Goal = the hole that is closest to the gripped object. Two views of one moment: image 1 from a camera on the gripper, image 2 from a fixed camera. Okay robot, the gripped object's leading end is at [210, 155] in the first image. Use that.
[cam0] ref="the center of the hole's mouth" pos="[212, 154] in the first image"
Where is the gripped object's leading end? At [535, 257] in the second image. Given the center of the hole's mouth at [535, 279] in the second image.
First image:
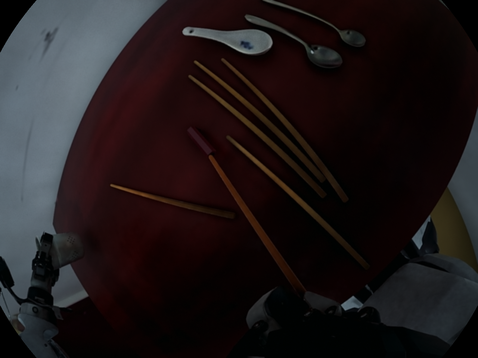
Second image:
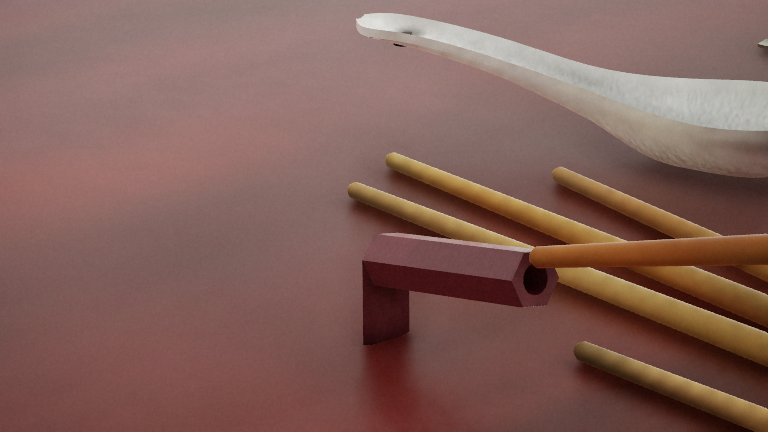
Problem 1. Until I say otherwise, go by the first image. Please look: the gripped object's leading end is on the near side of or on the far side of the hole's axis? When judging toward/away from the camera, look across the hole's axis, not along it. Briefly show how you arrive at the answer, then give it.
The first image: leading end at [210, 155], hole at [212, 154]
The second image: leading end at [535, 257], hole at [535, 279]
Let g be the gap along the axis, d the offset away from the first image's camera, and s the offset to the right in the first image
s ≈ -2.4 mm
In the first image it looks -0.6 mm out along the axis: 0.84 g + 0.54 d = -0.6
In the second image it looks -4.2 mm across the axis (down is positive): 1.0 d - 0.07 s = -4.2
Solving: g = 2.1 mm, d = -4.4 mm
Answer: near side
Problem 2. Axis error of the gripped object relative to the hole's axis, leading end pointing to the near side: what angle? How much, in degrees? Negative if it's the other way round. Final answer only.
-6
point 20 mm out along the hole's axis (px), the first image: [222, 167]
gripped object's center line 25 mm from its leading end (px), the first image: [220, 172]
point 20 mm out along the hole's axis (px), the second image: [605, 288]
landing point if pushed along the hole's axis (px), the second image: [528, 256]
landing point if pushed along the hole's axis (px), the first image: [209, 154]
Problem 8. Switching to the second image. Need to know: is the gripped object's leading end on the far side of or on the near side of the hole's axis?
near side
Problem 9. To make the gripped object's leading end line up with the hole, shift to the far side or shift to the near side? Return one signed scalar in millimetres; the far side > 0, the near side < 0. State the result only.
2.7
